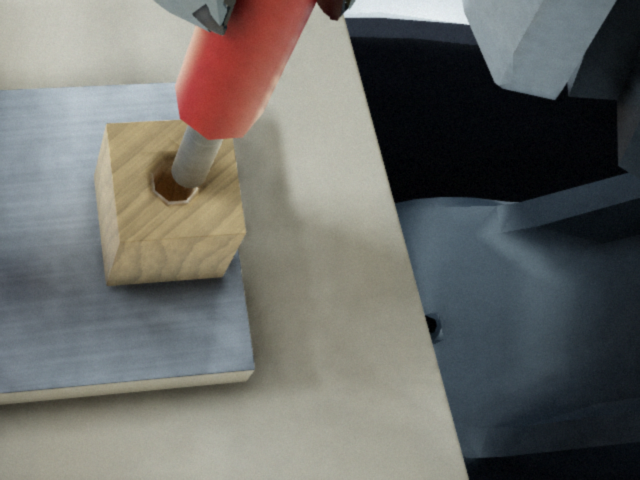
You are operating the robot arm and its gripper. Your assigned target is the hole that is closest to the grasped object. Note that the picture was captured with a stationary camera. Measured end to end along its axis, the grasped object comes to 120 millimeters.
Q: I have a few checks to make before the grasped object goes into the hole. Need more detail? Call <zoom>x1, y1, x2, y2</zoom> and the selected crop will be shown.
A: <zoom>90, 100, 240, 250</zoom>
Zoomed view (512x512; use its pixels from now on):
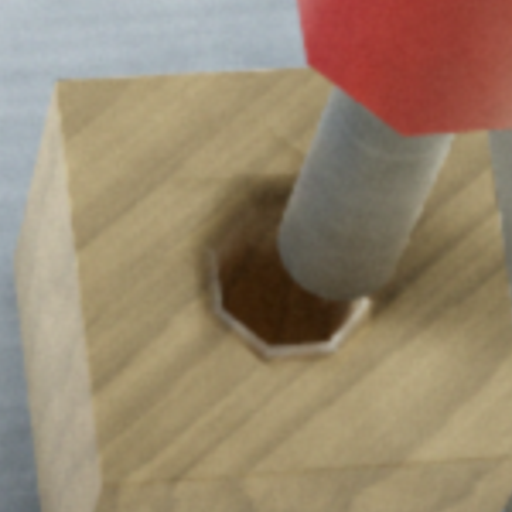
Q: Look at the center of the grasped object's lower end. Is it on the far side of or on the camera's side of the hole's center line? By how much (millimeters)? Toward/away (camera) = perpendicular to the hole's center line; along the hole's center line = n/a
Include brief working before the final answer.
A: Lower end at (337, 247), hole at (294, 266)
Gap along the axis ≈ 1.6 mm
Pushed straight in, it lands at (334, 255)
Its miss has a component of 25.0 px away from the camera
Scale that way ≈ 13.32 px/mm
Offset = 25.0 / 13.32 = 1.9 mm
Answer: far side, 1.9 mm
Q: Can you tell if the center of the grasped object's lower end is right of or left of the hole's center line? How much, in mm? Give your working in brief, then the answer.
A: Lower end at (337, 247), hole at (294, 266)
Gap along the axis ≈ 1.6 mm
Pushed straight in, it lands at (334, 255)
Its miss has a component of 33.5 px right
Scale that way ≈ 14.5 px/mm
Offset = 33.5 / 14.5 = 2.3 mm
Answer: right, 2.3 mm
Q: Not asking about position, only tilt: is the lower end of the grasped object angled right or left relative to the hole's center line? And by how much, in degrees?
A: 0°
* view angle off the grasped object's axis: 24°
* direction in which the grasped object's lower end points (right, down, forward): [-0.23, 0.34, 0.91]
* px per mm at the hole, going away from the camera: 13.3
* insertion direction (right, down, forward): [-0.22, 0.32, 0.92]
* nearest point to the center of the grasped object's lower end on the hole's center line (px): (297, 258)
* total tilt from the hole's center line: 1°
